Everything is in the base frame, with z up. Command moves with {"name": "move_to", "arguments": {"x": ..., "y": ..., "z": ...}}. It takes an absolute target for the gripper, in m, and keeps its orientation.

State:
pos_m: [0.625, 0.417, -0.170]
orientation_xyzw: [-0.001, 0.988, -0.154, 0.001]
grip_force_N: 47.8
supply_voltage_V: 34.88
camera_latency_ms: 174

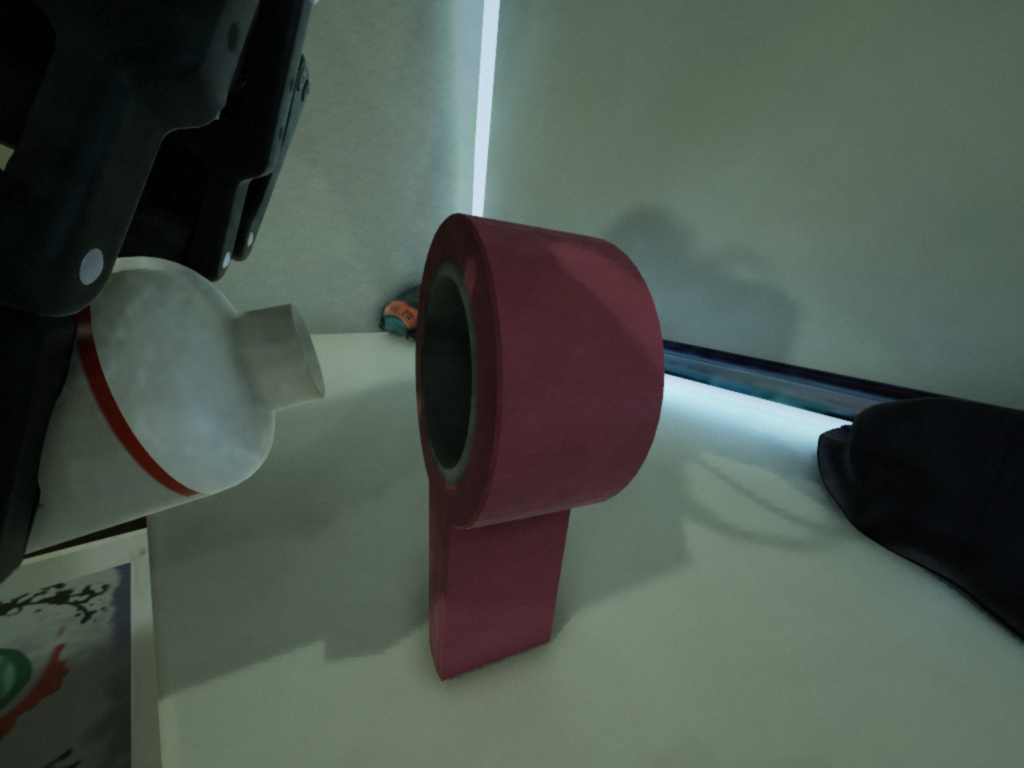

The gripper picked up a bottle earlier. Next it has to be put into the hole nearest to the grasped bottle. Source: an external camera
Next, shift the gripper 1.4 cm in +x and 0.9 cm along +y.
{"name": "move_to", "arguments": {"x": 0.639, "y": 0.426, "z": -0.170}}
